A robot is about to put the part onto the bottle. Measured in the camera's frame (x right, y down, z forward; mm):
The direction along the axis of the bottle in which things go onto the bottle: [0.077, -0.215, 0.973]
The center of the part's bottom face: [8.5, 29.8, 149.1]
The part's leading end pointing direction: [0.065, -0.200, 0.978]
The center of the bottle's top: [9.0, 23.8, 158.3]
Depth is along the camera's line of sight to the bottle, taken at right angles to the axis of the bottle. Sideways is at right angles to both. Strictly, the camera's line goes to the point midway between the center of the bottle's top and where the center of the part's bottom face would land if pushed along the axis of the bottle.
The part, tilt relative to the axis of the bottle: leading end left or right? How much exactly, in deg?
Left, 0.7°
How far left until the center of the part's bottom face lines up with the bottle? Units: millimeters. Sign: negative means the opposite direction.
+0.5
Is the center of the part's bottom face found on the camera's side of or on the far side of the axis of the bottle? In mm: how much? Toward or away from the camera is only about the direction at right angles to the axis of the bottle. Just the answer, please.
Far side, 3.8 mm
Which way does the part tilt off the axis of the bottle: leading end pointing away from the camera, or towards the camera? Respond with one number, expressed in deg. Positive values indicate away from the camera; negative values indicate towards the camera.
+0.9
